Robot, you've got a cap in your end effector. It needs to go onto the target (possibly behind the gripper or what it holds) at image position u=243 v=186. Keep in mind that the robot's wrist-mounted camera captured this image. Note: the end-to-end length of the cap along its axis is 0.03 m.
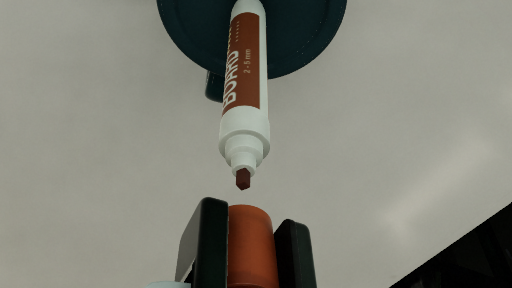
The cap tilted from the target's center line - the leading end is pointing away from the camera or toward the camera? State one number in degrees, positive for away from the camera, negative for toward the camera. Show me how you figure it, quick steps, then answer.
If it were straight, the cap would be seen about 56° from end-on
It's seen about 50° from end-on
Its back end leans 56 - 50 = 6° toward the camera, so its leading end points away from the camera
Answer: 6
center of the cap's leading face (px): [241, 224]
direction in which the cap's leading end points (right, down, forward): [-0.03, -0.64, 0.77]
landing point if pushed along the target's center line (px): [242, 186]
